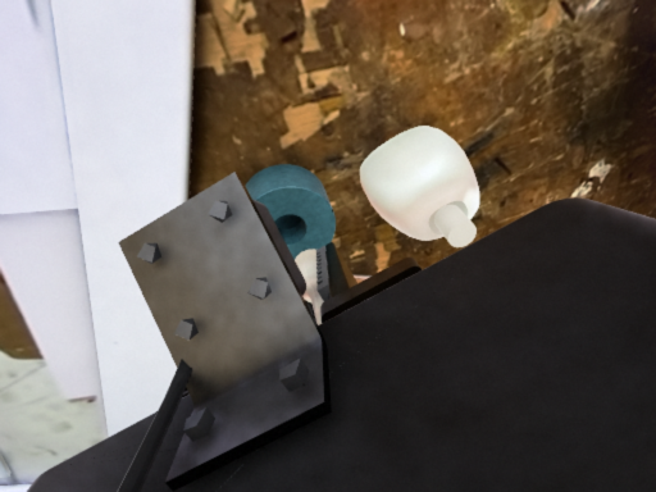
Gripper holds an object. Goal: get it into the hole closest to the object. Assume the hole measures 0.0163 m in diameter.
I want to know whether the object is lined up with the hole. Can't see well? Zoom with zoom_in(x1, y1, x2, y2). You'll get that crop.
zoom_in(240, 170, 390, 320)
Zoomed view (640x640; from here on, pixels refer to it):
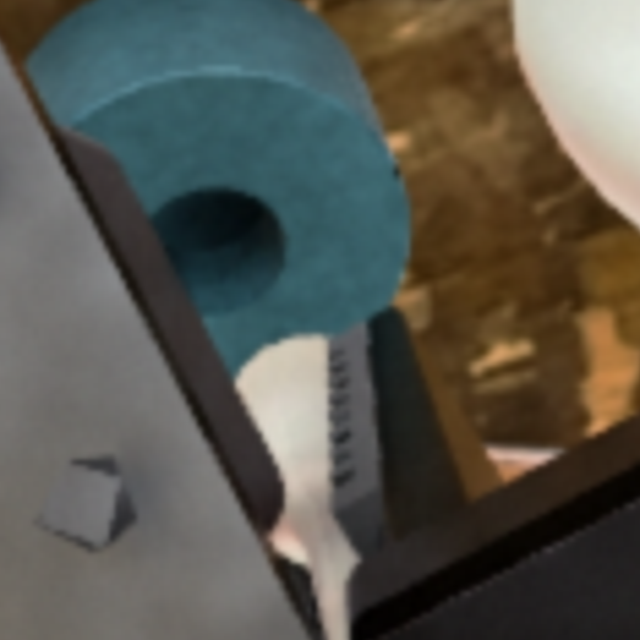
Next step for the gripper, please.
Move the object 6 mm to the left. Then guide it straight in.
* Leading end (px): [304, 397]
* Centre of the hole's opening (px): [212, 253]
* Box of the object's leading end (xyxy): [230, 335, 378, 455]
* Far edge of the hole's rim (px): [226, 314]
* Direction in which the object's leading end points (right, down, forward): [-0.17, -0.56, 0.81]
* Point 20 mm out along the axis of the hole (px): [234, 361]
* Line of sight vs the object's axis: 37 deg
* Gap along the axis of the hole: 29 mm
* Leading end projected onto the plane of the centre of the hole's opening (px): [264, 237]
